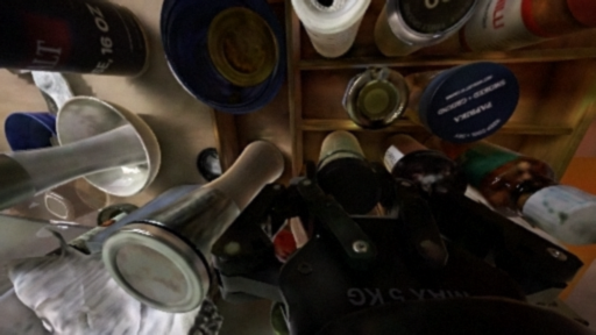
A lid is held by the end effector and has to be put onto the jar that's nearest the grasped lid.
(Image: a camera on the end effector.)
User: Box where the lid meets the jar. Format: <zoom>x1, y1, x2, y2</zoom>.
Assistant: <zoom>300, 130, 420, 250</zoom>
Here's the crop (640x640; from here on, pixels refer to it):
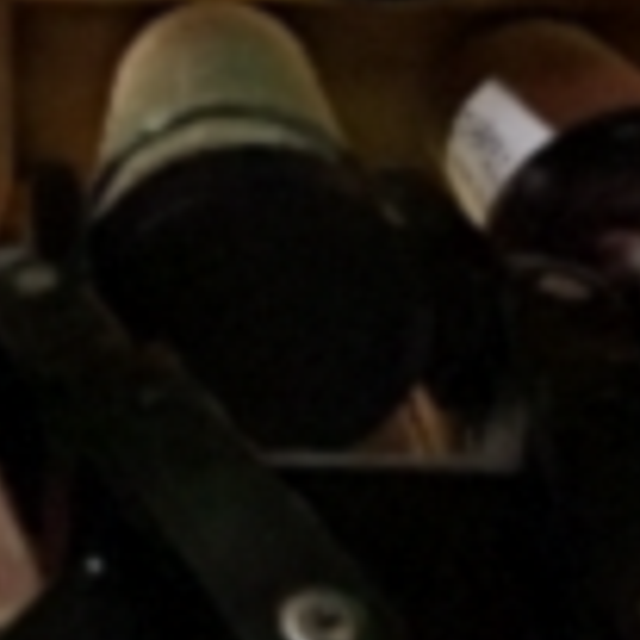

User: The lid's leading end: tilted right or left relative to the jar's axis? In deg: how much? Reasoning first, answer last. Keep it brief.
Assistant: Leading end at (236, 297)
10 mm back along its center line: (250, 336)
If it were straight, that would be at (240, 330)
The difference has a component of 9.9 px right
At about 7.41 px/mm, that's 9.9 / 7.41 = 1.3 mm
Its tail end leans asin(1.3 / 10) = 7° that way, so its leading end points left
=> Left, 7 deg
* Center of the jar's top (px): (229, 271)
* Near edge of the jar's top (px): (215, 136)
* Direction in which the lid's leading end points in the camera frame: [0.01, -0.46, 0.89]
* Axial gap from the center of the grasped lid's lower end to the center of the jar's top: 8.1 mm
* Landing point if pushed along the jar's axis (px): (233, 273)
